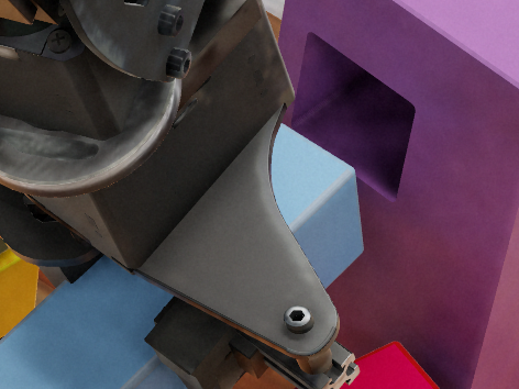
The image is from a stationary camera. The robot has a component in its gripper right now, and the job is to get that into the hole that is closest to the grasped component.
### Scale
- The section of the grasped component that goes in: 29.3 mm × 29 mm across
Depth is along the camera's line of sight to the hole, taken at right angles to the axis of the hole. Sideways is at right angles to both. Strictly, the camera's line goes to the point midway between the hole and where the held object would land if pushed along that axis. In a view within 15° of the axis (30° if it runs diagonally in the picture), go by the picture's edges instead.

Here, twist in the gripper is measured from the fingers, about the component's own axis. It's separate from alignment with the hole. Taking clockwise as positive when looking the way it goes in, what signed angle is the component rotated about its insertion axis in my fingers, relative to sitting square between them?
-6°

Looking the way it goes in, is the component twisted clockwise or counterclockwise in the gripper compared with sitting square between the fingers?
It's twisted counterclockwise in the gripper.

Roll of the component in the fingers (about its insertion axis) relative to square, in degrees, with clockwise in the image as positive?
-6°

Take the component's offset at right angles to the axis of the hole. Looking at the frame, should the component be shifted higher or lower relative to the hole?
Higher

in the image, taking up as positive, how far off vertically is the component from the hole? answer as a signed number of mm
-5 mm

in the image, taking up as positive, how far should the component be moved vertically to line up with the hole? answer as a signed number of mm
+5 mm

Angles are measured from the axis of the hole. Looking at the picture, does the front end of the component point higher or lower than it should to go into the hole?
higher

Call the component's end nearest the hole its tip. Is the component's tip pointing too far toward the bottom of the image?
No

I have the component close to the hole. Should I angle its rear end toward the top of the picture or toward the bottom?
Top

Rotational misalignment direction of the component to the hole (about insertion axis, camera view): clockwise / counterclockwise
counterclockwise

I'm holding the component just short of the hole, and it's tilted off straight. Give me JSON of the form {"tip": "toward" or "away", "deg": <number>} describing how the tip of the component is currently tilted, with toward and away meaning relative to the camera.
{"tip": "toward", "deg": 9}

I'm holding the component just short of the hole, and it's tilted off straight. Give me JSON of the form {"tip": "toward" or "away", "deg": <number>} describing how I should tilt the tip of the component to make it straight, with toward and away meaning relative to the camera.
{"tip": "away", "deg": 9}

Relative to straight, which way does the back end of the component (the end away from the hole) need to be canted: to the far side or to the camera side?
Camera side

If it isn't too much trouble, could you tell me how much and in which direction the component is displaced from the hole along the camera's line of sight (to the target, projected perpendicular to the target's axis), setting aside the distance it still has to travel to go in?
10 mm away from the camera

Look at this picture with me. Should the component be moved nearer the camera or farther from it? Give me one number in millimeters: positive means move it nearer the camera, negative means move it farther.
+10 mm

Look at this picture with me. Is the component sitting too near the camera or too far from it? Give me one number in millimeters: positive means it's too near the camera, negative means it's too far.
-10 mm
